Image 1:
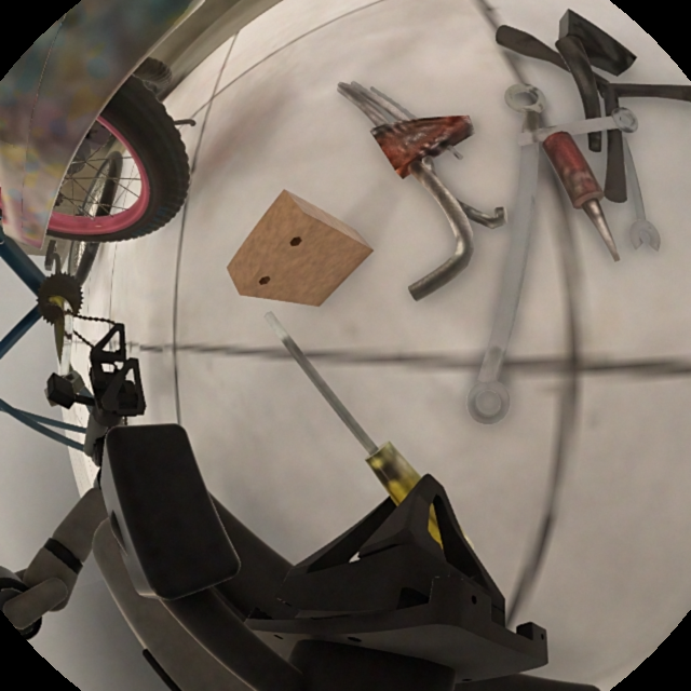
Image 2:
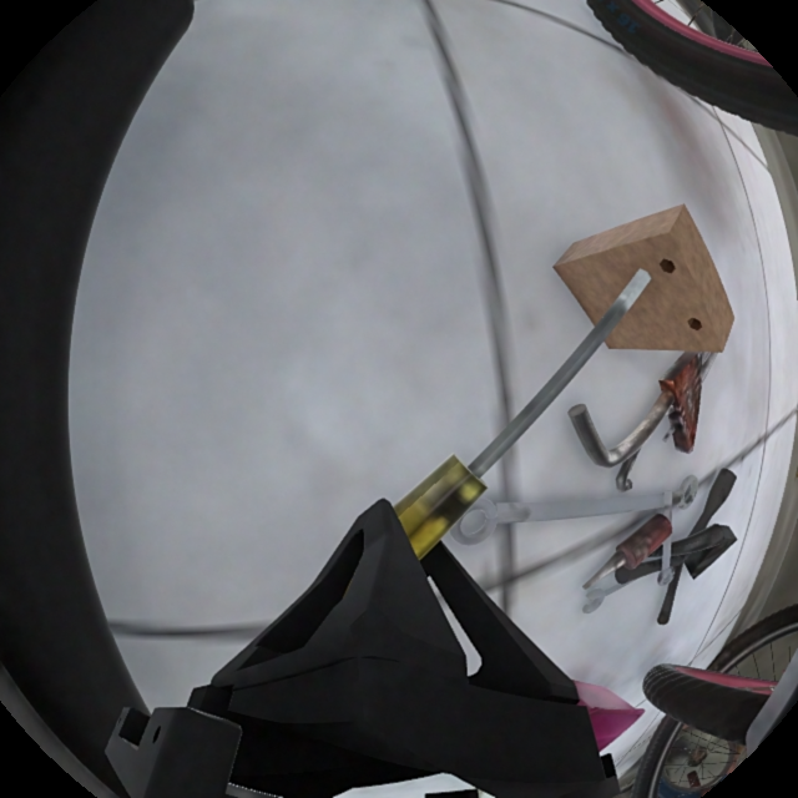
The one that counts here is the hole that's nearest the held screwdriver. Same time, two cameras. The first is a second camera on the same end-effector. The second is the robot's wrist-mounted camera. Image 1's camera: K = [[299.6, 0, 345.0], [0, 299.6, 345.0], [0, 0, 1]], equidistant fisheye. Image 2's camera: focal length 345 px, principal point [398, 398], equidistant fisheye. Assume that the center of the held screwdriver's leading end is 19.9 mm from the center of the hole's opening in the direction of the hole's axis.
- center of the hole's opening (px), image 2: [667, 266]

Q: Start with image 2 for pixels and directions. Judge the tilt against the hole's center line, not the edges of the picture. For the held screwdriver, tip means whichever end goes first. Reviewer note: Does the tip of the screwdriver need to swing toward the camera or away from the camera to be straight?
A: The tip needs to swing 7° away from the camera.
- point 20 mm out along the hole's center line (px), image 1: [278, 304]

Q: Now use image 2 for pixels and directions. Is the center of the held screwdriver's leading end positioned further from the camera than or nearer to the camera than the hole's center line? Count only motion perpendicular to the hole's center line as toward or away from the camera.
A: nearer
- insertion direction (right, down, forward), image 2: [0.68, -0.73, 0.06]
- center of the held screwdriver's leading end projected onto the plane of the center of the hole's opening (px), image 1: [255, 290]
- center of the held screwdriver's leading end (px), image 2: [644, 275]
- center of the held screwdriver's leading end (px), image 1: [268, 314]
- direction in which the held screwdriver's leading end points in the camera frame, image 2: [0.69, -0.72, -0.07]
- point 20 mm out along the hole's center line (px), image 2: [652, 294]
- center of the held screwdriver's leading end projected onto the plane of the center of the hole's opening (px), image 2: [660, 247]
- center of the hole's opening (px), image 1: [264, 280]
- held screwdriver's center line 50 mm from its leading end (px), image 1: [317, 384]
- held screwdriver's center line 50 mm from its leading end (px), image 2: [572, 369]

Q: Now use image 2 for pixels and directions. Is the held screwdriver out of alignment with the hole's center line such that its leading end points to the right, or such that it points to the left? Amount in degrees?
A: right, 3°

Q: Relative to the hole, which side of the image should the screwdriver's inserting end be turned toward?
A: Left

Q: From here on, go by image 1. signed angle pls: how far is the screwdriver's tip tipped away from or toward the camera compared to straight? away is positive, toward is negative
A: -5°

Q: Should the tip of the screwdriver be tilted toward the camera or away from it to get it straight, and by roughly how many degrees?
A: Away from the camera, 5°

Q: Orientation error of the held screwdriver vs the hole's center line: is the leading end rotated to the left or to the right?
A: left

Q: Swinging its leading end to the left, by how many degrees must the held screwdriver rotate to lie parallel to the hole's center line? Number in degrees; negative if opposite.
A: -5
